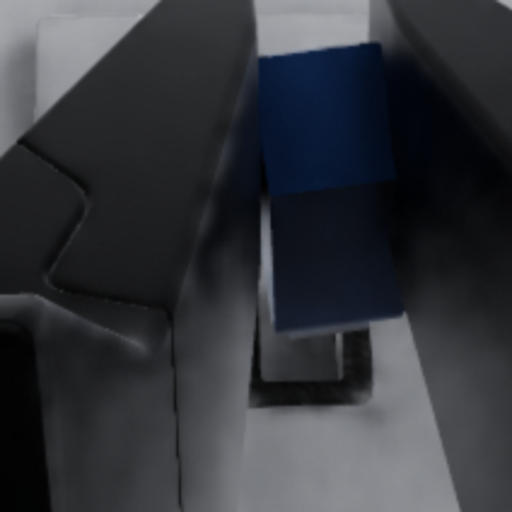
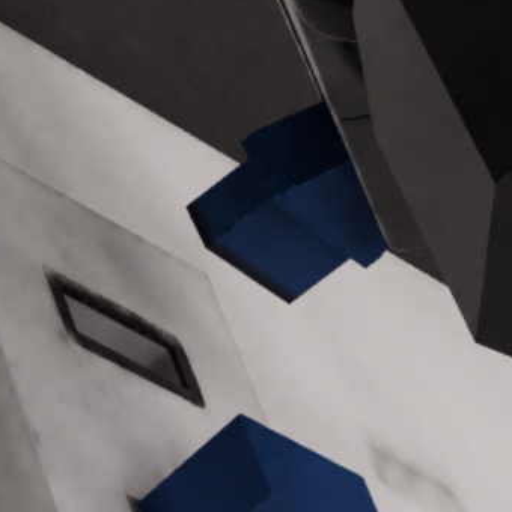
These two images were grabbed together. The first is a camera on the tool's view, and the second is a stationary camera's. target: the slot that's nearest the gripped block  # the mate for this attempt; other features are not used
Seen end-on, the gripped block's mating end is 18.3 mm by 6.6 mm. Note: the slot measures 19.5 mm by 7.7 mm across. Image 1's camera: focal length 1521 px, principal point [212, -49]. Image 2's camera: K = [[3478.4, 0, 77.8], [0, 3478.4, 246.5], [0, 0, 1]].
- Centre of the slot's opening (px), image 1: [299, 272]
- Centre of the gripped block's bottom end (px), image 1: [309, 222]
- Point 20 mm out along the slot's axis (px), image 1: [311, 243]
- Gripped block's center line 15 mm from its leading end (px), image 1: [318, 168]
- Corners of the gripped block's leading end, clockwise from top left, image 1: [254, 122], [331, 112], [369, 328], [287, 340]
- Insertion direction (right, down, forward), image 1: [0.01, 0.31, 0.95]
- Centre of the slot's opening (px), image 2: [125, 338]
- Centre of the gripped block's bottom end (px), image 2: [238, 256]
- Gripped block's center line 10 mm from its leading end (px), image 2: [305, 205]
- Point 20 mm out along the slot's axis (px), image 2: [244, 230]
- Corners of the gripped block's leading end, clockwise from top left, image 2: [185, 206], [269, 264], [289, 304], [205, 247]
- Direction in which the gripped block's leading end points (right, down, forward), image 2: [-0.76, 0.59, 0.29]
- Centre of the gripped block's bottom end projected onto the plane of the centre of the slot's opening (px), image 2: [138, 346]
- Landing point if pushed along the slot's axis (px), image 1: [299, 248]

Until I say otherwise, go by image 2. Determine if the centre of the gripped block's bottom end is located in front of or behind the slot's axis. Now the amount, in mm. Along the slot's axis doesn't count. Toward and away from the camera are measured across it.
1 mm behind

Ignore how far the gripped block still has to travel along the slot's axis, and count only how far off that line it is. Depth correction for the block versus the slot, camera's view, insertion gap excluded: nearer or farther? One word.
nearer

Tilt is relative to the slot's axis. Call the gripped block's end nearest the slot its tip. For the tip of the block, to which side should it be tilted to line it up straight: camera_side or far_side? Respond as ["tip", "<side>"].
["tip", "far_side"]

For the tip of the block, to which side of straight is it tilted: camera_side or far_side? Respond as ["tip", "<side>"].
["tip", "camera_side"]

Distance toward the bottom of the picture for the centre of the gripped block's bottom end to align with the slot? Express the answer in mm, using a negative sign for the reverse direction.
-2

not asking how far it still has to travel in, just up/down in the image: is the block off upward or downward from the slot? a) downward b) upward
a

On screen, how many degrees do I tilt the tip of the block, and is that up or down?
5°, down

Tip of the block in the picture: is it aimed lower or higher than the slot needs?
higher

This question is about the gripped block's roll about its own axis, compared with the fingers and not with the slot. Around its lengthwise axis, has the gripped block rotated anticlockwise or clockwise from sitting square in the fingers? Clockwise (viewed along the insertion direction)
Anticlockwise

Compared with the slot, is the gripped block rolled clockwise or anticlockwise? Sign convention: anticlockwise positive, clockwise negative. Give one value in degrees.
7

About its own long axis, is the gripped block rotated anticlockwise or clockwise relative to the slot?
Anticlockwise

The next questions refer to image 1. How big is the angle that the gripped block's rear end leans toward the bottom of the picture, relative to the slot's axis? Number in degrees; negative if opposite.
-7

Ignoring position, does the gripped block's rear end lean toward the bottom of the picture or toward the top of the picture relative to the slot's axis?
Up

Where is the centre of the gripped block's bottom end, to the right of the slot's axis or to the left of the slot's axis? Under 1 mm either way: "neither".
neither
